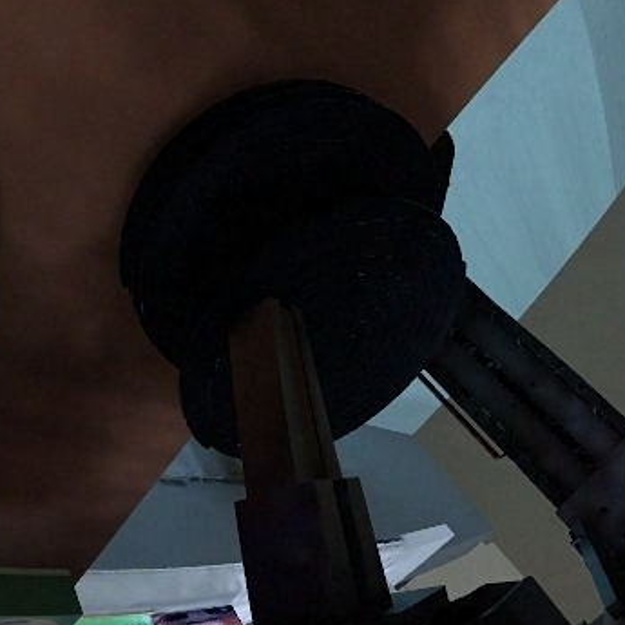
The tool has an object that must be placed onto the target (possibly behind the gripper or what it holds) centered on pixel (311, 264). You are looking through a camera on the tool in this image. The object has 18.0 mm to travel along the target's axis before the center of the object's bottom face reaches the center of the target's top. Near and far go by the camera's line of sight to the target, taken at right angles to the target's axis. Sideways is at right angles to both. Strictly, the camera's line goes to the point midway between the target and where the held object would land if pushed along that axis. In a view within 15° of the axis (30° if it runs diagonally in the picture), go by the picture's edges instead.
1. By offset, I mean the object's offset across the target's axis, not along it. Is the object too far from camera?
Yes
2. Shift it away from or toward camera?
Toward
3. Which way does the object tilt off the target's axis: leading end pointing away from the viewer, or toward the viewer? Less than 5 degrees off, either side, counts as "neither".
neither
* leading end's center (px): [337, 346]
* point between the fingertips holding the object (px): [264, 318]
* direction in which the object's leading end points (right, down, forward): [-0.53, -0.60, 0.60]
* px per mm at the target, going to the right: 2.9
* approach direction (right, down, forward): [-0.53, -0.59, 0.61]
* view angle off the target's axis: 46.4 degrees
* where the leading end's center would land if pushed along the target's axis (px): [311, 317]
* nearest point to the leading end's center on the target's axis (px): [339, 293]
